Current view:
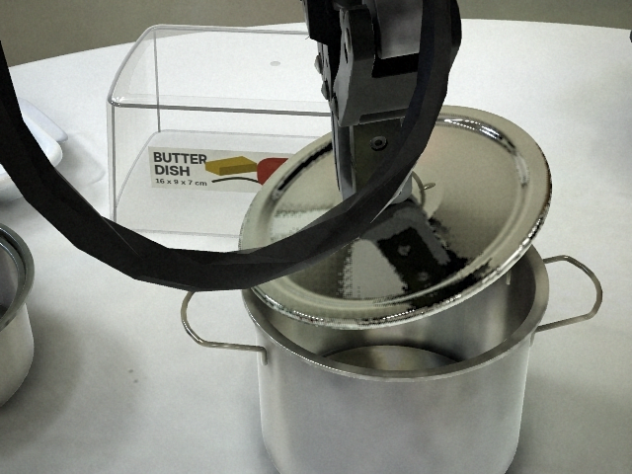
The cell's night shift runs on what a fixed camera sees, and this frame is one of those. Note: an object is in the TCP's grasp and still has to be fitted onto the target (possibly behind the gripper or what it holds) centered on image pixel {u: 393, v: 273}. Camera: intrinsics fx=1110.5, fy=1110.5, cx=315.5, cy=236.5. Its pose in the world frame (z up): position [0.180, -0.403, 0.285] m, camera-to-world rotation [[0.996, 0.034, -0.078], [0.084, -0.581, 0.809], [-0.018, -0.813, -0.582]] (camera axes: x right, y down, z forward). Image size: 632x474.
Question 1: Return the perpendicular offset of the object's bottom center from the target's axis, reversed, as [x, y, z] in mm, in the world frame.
[1.6, -10.7, 0.0]
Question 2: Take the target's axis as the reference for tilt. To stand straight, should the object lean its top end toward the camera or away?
away
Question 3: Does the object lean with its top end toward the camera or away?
toward
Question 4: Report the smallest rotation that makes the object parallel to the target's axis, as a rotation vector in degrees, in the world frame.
[-7, 16, 0]
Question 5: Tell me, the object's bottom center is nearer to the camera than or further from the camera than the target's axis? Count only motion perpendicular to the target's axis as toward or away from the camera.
Further
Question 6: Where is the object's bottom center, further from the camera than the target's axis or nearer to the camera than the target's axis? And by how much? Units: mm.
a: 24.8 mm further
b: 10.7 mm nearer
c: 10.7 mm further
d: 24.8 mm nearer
c
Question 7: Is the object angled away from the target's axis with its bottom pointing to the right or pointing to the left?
Right
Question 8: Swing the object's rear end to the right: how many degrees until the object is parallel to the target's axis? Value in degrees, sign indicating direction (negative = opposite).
16
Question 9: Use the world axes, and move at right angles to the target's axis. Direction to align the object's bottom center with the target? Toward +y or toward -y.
-y
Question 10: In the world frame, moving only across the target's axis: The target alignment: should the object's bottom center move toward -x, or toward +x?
+x
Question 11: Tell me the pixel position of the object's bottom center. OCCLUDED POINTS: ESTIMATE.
[390, 209]
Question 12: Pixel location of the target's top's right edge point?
[550, 277]
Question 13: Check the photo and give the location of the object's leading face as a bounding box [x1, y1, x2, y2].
[239, 109, 552, 329]
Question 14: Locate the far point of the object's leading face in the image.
[388, 115]
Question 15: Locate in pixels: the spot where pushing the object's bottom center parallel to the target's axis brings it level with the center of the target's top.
[389, 253]
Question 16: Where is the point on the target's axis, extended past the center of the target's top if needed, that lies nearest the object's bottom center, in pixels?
[394, 228]
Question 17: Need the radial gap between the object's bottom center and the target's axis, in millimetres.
10.8
